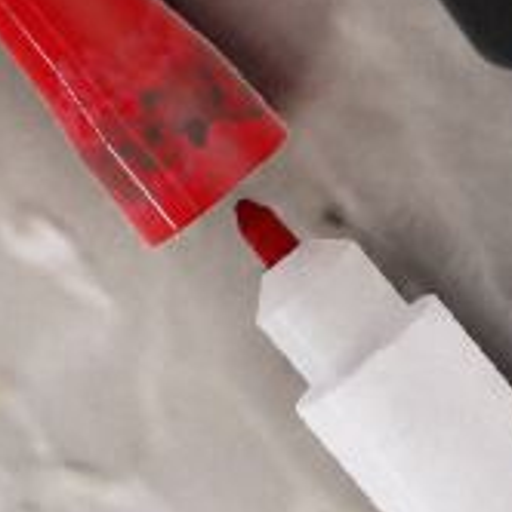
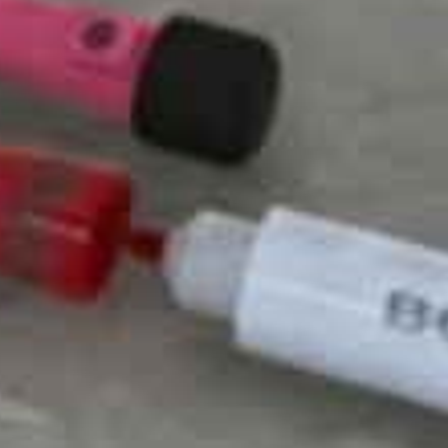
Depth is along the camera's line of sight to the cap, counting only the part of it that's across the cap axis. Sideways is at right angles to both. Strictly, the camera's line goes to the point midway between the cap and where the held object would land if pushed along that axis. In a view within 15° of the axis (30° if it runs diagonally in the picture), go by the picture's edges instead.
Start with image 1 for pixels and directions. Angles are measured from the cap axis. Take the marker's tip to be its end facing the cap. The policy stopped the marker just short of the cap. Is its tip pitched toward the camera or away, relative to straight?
Its tip is pitched away from the camera.

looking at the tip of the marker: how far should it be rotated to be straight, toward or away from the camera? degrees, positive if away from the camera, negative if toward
-2°

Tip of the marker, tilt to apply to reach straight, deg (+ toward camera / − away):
2°
